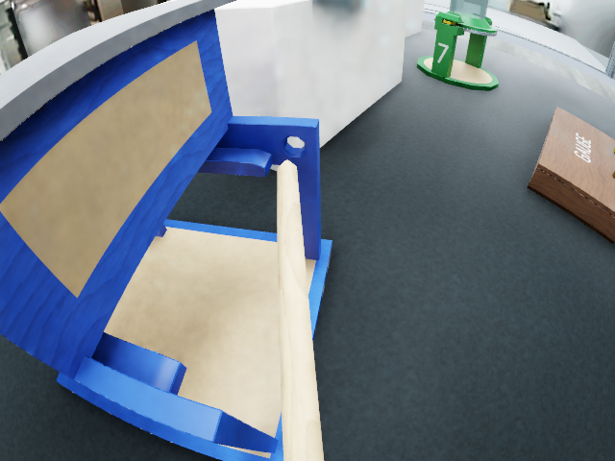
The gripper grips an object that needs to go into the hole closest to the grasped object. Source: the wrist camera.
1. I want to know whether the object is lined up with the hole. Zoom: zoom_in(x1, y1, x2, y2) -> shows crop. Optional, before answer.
zoom_in(230, 100, 330, 200)
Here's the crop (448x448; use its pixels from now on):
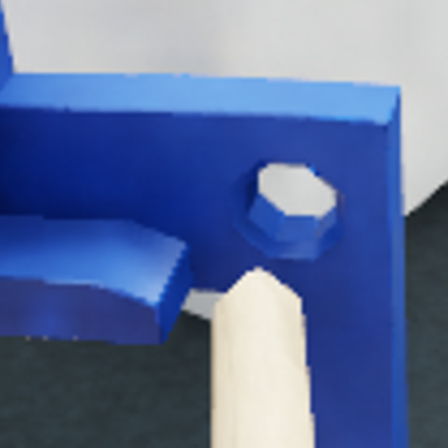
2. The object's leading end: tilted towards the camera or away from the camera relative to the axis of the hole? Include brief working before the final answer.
Leading end at (257, 284)
20 mm back along its center line: (262, 405)
If it were straight, that would be at (201, 422)
The difference has a component of 31.1 px towards the camera
At about 8.28 px/mm, that's 31.1 / 8.28 = 3.8 mm
Its tail end leans asin(3.8 / 20) = 11° that way, so its leading end points away from the camera
=> Away
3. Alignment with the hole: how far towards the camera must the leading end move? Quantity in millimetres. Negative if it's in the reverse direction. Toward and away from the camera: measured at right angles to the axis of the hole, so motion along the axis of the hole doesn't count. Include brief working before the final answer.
Leading end at (257, 284), hole at (287, 210)
Gap along the axis ≈ 12.6 mm
Pushed straight in, it lands at (286, 212)
Its miss has a component of 2.0 px away from the camera
Scale that way ≈ 7.76 px/mm
Offset = 2.0 / 7.76 = 0.3 mm
=> 0.3
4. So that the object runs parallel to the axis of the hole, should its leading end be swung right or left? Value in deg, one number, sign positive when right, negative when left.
12
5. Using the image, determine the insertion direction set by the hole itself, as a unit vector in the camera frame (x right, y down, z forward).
[0.19, -0.74, 0.64]
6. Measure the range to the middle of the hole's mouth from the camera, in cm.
14.6 cm
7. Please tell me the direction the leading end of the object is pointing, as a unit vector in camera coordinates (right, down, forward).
[-0.07, -0.68, 0.73]
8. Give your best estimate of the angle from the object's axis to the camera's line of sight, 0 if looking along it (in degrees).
31 deg
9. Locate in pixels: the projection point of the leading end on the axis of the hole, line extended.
(257, 282)
